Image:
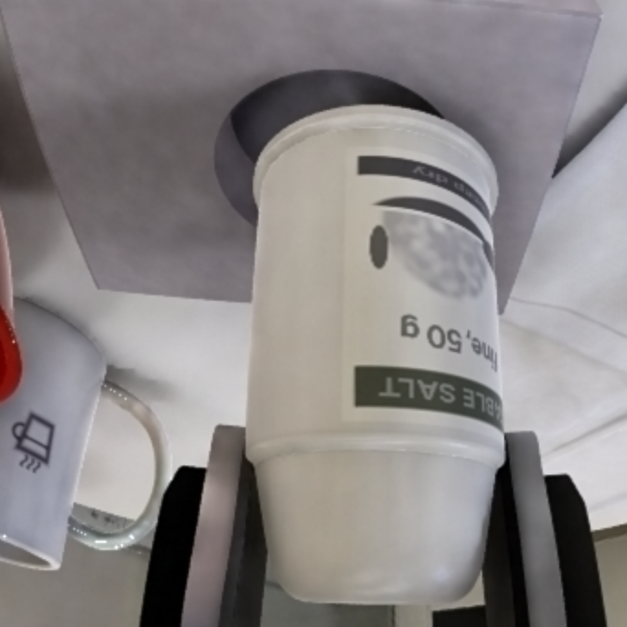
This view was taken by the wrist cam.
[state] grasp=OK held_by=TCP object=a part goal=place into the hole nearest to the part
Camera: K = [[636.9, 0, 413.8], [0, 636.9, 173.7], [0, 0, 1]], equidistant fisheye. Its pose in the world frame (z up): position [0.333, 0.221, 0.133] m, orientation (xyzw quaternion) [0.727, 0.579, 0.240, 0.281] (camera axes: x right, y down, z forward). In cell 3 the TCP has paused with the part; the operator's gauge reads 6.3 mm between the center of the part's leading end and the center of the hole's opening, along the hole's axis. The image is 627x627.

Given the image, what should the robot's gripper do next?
Tilt the part's back end 8 degrees nearer to the camera, pivoting on its leading end. Move the part 7.5 mm to the left and 2.6 mm further from the camera. Then guide it straight in.
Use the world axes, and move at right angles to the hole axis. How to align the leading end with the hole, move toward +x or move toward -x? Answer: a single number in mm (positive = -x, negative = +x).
-0.1
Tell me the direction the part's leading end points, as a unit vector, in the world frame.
[-0.13, 0.04, -0.99]
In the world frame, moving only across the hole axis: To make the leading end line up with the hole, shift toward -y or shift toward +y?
-y
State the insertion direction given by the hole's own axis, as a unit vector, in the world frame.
[0.00, 0.00, -1.00]
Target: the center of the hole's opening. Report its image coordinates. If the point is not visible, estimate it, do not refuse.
(337, 174)
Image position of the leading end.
(375, 189)
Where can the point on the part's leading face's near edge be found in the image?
(384, 103)
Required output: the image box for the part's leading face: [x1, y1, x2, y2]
[254, 103, 496, 254]
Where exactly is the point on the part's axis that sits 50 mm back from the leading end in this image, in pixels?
(369, 457)
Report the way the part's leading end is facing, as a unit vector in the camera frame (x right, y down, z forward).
[-0.01, -0.78, 0.63]
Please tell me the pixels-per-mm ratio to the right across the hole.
5.1
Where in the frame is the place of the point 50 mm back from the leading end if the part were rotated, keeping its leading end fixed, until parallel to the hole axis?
(370, 443)
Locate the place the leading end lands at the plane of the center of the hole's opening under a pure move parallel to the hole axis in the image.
(375, 166)
